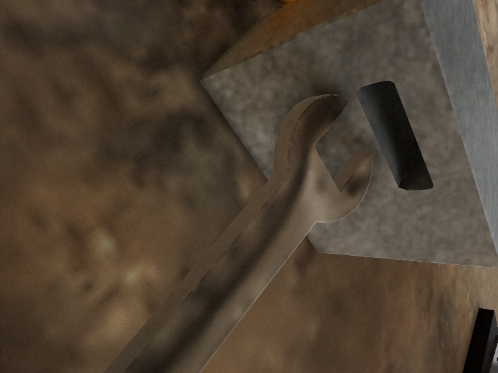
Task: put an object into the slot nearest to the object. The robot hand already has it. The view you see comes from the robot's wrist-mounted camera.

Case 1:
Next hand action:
Tilt the object's tail end 9° right and 7° closer to the camera, pivoting on its leading end. Shift the object 10.8 mm right. Then guide it straight in.
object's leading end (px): [353, 126]
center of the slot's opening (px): [396, 141]
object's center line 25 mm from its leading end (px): [297, 197]
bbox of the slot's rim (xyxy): [357, 80, 432, 190]
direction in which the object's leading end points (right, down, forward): [0.61, -0.69, 0.38]
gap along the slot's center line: 1.1 mm
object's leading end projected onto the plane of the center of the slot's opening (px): [355, 124]
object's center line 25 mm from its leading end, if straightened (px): [316, 199]
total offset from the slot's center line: 10.8 mm
